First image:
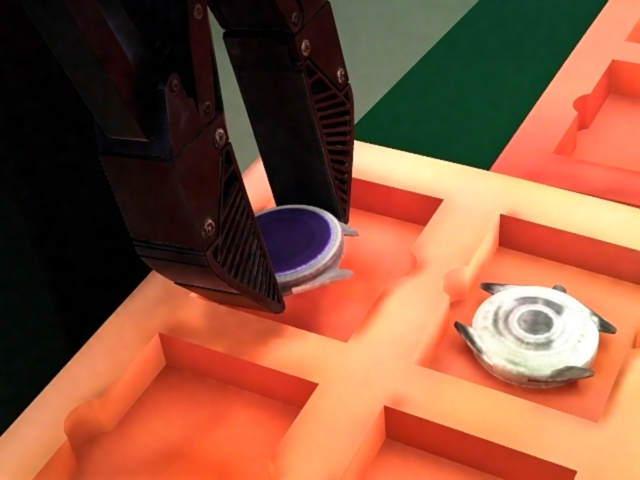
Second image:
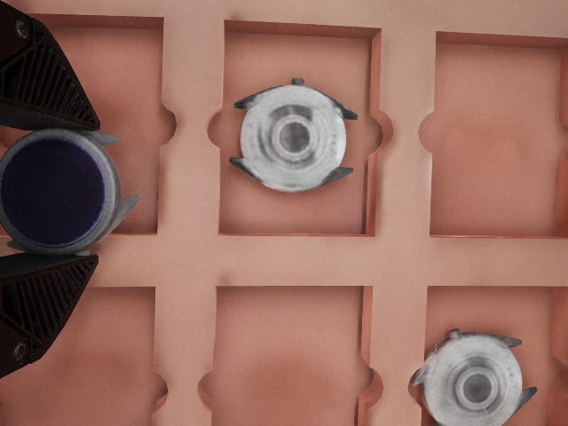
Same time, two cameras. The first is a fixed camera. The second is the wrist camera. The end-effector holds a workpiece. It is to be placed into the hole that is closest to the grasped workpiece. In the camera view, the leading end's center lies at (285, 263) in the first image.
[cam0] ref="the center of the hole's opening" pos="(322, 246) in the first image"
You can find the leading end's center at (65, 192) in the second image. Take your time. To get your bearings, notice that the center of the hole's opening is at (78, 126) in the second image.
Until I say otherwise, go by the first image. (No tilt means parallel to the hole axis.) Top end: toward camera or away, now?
away
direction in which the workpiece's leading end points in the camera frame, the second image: [0.05, -0.02, 1.00]
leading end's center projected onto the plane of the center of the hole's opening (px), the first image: (289, 289)
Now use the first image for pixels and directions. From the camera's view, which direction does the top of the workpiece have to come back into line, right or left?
Right
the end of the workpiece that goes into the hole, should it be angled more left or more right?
left
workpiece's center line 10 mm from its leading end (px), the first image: (279, 240)
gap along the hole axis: 12 mm
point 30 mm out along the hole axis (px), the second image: (50, 114)
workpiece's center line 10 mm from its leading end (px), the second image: (52, 192)
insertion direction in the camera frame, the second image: [-0.08, -0.03, 1.00]
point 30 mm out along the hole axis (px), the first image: (316, 179)
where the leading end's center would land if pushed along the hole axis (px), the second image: (75, 192)
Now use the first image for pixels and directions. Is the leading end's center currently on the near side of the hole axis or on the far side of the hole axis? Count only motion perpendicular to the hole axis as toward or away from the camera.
near side
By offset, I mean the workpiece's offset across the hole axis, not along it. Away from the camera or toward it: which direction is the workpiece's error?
Toward the camera.
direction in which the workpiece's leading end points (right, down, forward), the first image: [0.18, 0.78, 0.60]
